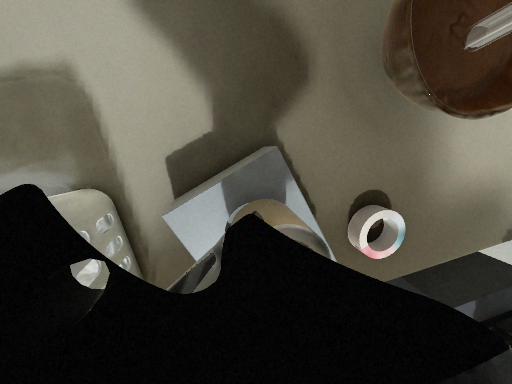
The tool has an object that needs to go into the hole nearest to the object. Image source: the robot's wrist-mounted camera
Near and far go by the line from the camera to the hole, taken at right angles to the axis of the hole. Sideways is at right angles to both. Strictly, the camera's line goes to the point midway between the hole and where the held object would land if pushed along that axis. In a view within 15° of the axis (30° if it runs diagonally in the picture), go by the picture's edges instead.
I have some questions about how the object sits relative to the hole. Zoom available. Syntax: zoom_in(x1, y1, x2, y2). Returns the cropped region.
zoom_in(200, 180, 350, 330)
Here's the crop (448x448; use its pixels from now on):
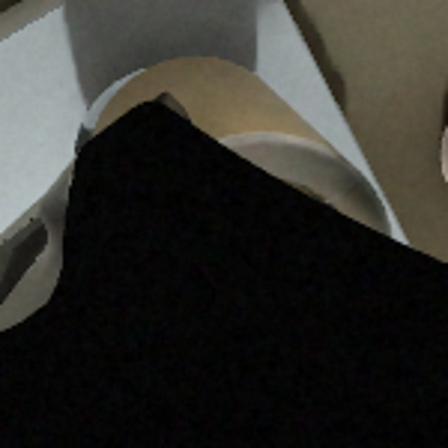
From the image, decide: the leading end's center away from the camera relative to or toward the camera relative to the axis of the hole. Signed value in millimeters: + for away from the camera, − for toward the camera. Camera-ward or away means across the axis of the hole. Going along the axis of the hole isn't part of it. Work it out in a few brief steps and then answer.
Leading end at [192, 156], hole at [168, 154]
Gap along the axis ≈ 17.8 mm
Pushed straight in, it lands at [175, 124]
Its miss has a component of 23.4 px toward the camera
Scale that way ≈ 4.17 px/mm
Offset = 23.4 / 4.17 = 5.6 mm
Answer: -5.6
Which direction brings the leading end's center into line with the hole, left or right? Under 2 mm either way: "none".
left
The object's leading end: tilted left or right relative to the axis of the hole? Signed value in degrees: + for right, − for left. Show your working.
Leading end at [192, 156]
10 mm back along its center line: [203, 179]
If it were straight, that would be at [204, 178]
The difference has a component of 1.6 px left
At about 5.67 px/mm, that's 1.6 / 5.67 = 0.3 mm
Its back end leans asin(0.3 / 10) = 2° that way, so its leading end points right
Answer: 2
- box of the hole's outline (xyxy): [74, 65, 257, 239]
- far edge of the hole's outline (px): [205, 227]
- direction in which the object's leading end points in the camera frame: [-0.15, -0.21, 0.97]
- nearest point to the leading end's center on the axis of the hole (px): [184, 190]
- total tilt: 2 degrees
